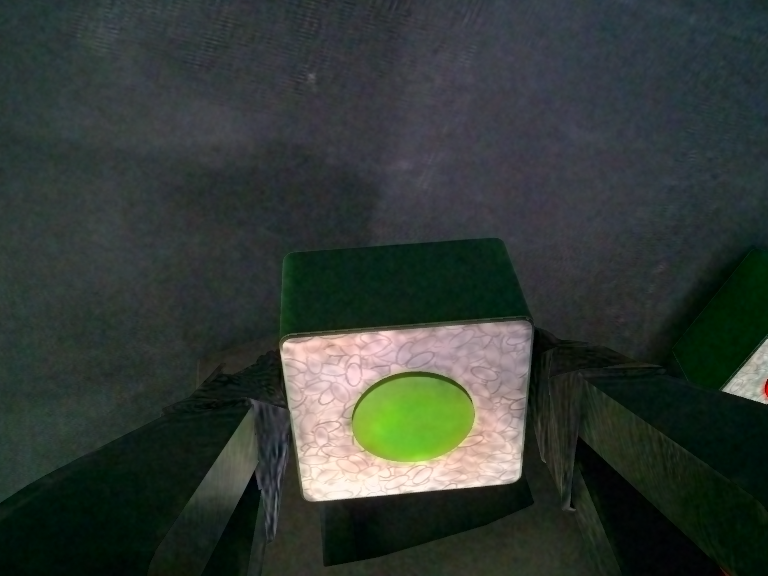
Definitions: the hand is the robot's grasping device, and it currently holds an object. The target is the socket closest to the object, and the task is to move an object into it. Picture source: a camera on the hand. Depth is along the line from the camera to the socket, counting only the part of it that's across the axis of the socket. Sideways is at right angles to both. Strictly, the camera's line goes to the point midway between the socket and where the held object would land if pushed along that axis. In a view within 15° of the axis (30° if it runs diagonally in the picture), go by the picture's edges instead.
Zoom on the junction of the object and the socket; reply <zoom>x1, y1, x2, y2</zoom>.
<zoom>110, 136, 550, 576</zoom>
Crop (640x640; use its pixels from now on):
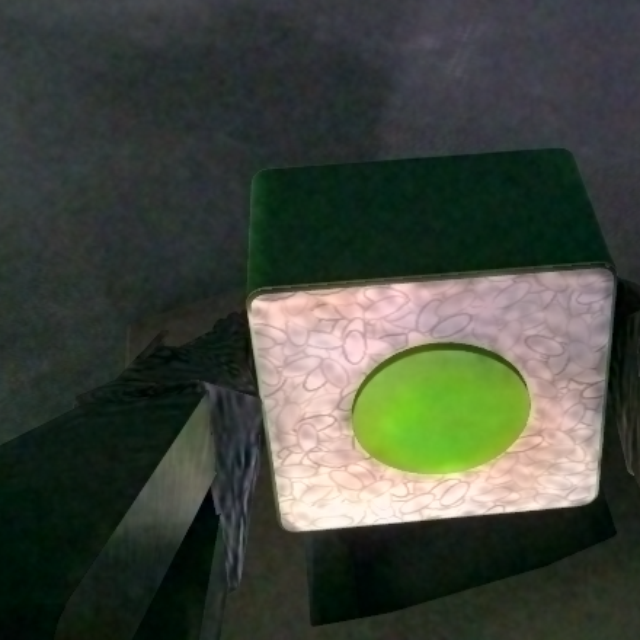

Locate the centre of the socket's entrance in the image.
[447, 504]

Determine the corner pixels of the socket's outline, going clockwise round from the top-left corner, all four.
[297, 470], [571, 384], [620, 544], [312, 636]

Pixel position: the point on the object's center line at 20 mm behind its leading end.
[425, 332]

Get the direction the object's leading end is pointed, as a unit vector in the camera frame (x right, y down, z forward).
[0.04, 0.79, 0.61]

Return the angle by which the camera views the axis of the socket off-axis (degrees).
36

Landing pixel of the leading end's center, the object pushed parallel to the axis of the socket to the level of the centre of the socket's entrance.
[461, 511]

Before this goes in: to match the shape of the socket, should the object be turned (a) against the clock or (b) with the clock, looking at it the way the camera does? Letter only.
a

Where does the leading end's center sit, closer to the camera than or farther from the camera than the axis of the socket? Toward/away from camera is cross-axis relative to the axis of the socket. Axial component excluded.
closer

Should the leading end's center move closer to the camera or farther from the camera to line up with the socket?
farther

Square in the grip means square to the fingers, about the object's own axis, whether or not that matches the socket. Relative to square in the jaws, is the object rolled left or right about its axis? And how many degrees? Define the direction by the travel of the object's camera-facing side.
1 degree right

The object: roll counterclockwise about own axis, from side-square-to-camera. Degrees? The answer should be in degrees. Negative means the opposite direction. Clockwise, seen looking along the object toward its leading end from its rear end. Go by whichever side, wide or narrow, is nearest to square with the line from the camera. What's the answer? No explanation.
4

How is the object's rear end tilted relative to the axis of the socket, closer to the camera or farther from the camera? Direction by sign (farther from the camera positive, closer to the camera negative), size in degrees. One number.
0
